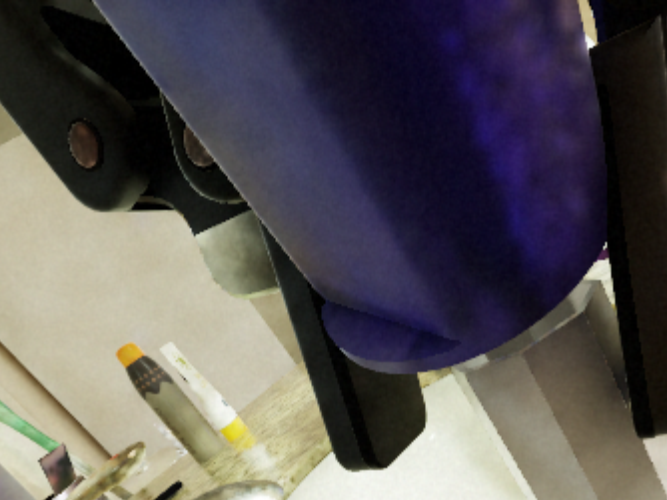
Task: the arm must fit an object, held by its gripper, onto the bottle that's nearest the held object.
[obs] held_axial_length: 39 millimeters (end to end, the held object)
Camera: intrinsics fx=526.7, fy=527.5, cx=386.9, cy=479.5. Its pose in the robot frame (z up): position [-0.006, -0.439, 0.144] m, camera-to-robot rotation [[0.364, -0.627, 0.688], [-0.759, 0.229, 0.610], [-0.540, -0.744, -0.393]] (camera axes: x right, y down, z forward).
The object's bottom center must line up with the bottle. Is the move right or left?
Right

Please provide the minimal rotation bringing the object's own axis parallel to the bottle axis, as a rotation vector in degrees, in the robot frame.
[-12, 24, 0]

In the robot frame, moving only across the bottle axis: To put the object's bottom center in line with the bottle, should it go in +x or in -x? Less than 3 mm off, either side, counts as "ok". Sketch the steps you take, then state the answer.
Move right ≈ 2.8 mm, along [0.36, -0.93, 0.00]
Move away from the camera ≈ 10.4 mm, along [0.93, 0.36, 0.00]
x: 2.8 × 0.36 + 10.4 × 0.93 = 10.7 mm
Answer: +x

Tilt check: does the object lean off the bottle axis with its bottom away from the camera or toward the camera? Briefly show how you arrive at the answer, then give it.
If it were straight, the object would be seen about 82° from end-on
It's seen about 56° from end-on
Its top leans 82 - 56 = 26° toward the camera, so its bottom points away from the camera
Answer: Away

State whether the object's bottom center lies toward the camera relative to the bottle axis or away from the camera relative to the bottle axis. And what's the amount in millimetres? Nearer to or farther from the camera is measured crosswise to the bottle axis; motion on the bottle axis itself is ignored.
Toward, 10.4 mm

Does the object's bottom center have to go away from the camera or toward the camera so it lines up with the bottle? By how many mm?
Away, 10.4 mm

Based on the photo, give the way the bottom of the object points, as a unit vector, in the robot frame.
[0.40, 0.20, -0.89]
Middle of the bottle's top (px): [518, 323]
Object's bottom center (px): [456, 254]
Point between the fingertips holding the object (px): [511, 435]
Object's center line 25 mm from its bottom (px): [340, 18]
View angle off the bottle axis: 73°
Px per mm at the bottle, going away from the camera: 2.0
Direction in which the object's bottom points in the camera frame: [0.48, 0.46, 0.75]
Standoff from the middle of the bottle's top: 14.2 mm
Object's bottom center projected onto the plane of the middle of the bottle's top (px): [510, 355]
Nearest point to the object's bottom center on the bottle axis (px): [471, 231]
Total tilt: 27°
